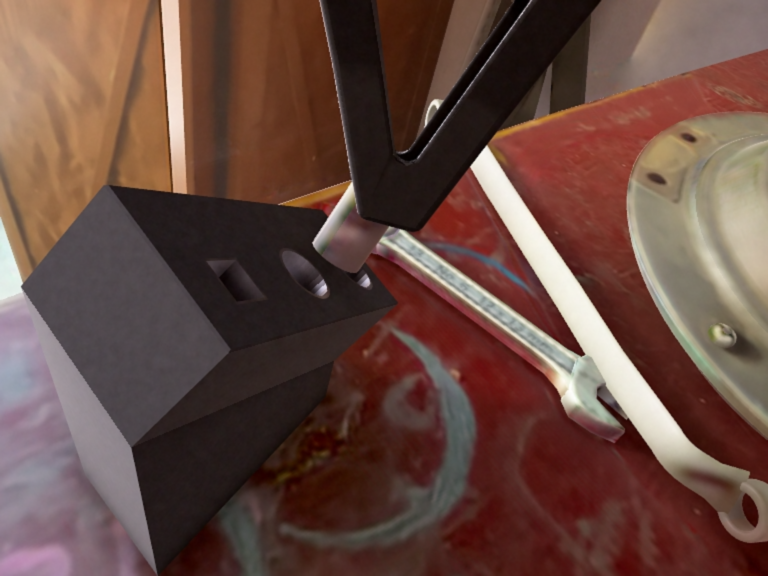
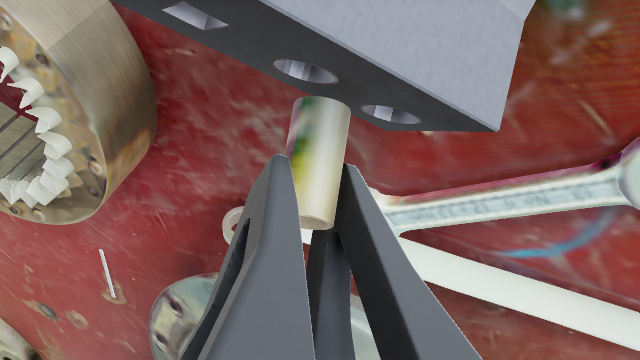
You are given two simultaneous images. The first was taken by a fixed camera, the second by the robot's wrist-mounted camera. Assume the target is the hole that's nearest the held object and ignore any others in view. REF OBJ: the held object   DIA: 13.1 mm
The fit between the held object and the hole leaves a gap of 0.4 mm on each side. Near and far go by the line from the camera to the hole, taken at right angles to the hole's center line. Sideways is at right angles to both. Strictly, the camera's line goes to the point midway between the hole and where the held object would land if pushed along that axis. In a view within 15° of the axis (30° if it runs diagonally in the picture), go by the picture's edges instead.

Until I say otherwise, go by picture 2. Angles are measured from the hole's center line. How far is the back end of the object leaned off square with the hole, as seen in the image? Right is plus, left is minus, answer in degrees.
5°

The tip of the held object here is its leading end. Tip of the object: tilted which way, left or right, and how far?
5° to the left

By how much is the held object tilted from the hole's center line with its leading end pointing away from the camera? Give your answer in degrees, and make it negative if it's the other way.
10

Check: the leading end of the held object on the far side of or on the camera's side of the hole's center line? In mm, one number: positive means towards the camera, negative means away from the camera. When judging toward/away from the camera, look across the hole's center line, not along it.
-4.6
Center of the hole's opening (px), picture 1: (305, 272)
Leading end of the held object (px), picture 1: (335, 256)
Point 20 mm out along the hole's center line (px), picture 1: (364, 215)
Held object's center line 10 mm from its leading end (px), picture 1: (357, 223)
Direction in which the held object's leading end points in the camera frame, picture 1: [-0.56, 0.77, 0.30]
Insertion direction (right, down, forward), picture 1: [-0.70, 0.64, 0.30]
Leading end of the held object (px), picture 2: (322, 108)
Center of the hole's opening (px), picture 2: (304, 71)
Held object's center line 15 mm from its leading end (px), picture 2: (312, 169)
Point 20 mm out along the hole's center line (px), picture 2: (281, 157)
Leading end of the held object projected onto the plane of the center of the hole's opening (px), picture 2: (328, 84)
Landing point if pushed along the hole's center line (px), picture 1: (319, 272)

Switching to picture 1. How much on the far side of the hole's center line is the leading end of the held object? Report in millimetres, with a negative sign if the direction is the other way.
7.2

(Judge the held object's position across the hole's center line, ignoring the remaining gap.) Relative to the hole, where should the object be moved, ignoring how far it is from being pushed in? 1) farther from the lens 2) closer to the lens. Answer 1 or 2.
2
